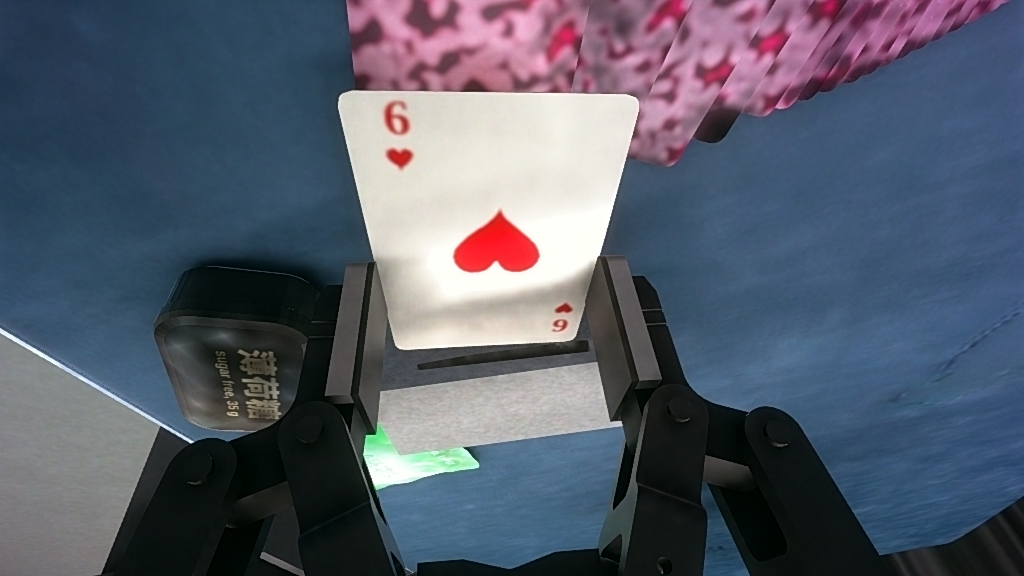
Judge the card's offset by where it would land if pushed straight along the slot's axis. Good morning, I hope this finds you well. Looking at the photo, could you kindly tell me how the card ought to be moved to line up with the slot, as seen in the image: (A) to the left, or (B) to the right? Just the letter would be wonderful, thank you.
B
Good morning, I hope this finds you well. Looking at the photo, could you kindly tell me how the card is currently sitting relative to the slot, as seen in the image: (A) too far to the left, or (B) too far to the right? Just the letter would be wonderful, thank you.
A
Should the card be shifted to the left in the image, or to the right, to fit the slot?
It should be shifted to the right.
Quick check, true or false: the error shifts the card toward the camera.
True
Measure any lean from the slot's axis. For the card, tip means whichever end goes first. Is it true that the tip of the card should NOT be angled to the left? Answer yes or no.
yes
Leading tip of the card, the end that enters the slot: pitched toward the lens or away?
Away
